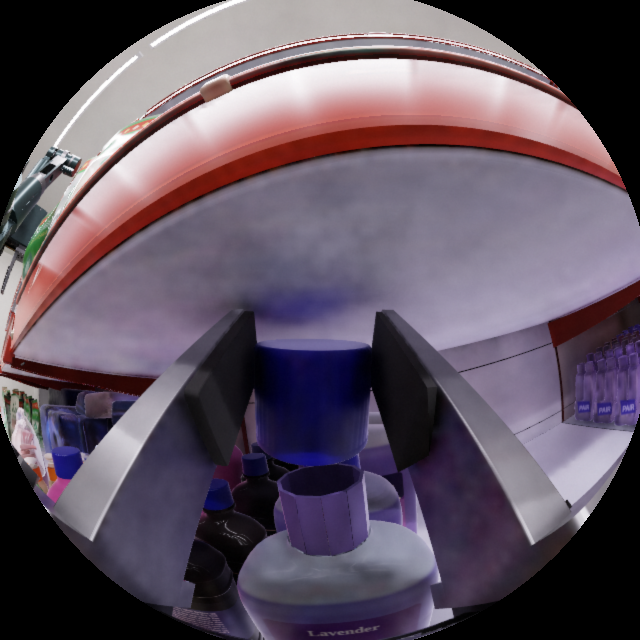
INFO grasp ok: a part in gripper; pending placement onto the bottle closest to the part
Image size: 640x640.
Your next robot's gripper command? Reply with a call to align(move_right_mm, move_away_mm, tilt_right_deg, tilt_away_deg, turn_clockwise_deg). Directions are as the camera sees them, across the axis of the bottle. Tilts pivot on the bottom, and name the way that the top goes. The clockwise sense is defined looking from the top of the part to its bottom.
align(0.6, 3.2, -7, 16, 0)
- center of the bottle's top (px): (319,478)
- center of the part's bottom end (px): (311,434)
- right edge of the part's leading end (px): (365,431)
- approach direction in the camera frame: [0.13, 0.95, -0.27]
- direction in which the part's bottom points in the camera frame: [-0.02, 1.00, 0.00]
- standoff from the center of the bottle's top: 19.0 mm
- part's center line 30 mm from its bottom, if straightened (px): (301,352)
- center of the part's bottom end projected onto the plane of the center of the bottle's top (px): (318,481)
